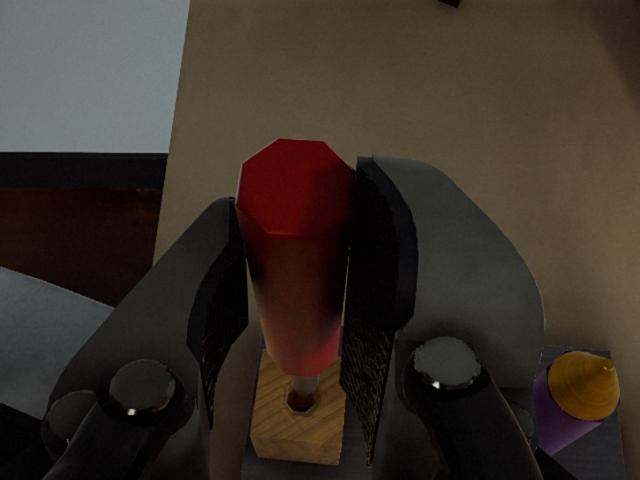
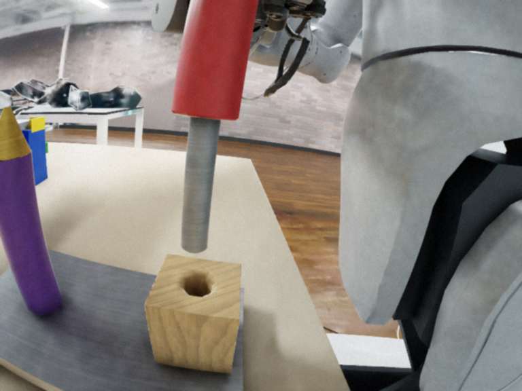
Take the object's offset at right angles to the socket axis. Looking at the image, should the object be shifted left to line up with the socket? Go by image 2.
No

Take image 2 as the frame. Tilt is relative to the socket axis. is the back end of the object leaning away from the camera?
yes
